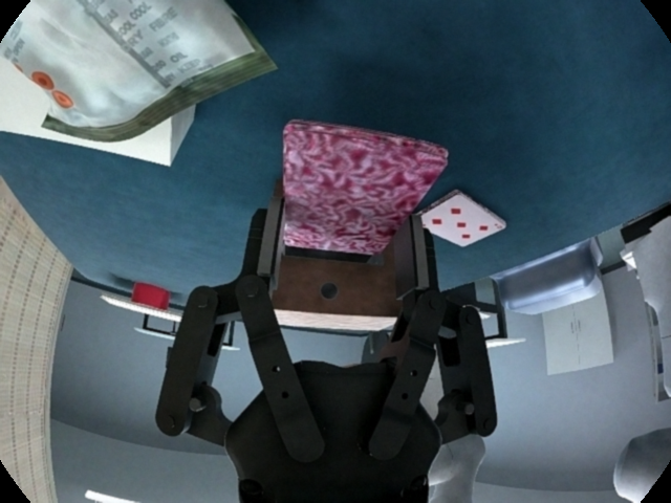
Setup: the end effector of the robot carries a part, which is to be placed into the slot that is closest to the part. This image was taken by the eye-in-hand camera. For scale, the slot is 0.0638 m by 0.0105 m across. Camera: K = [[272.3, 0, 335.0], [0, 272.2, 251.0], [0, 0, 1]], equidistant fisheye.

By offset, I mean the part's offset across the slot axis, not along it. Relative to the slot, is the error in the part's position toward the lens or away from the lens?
Toward the lens
